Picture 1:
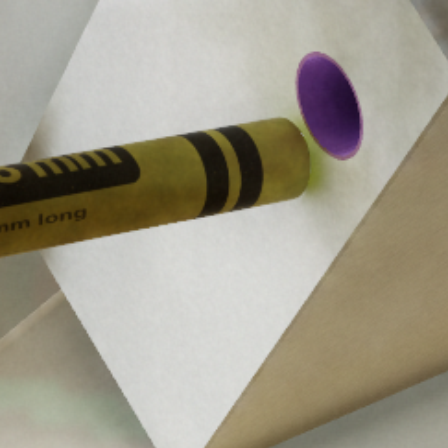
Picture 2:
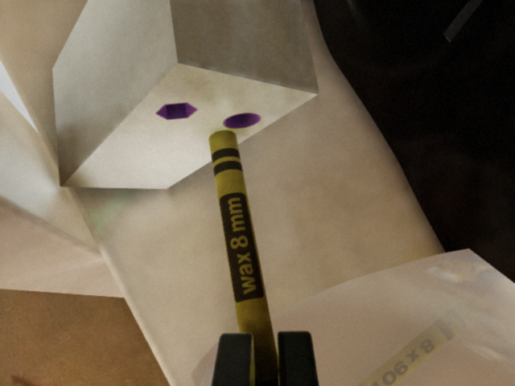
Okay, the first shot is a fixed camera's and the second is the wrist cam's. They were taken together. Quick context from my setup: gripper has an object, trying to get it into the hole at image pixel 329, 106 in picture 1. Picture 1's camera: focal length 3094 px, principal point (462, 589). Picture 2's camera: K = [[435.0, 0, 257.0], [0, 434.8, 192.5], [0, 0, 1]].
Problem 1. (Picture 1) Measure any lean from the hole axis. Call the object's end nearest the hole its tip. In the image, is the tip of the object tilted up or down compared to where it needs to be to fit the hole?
down

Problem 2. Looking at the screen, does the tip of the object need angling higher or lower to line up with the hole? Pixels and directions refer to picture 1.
Higher

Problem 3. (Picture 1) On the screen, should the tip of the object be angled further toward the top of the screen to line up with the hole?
Yes

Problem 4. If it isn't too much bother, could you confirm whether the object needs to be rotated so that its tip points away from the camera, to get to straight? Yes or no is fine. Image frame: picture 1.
No

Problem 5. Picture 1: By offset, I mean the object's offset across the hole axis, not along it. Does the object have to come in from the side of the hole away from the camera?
Yes

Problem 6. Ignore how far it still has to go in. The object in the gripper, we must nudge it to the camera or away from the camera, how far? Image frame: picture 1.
To the camera, 9 mm.

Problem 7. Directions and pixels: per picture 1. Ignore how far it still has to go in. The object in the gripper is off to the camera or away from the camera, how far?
Away from the camera, 9 mm.

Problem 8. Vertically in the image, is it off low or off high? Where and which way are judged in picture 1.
Low

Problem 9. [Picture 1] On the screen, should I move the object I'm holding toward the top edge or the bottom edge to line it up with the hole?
top

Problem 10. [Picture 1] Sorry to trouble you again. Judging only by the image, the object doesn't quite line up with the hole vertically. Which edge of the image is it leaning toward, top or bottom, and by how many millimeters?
Bottom, 3 mm
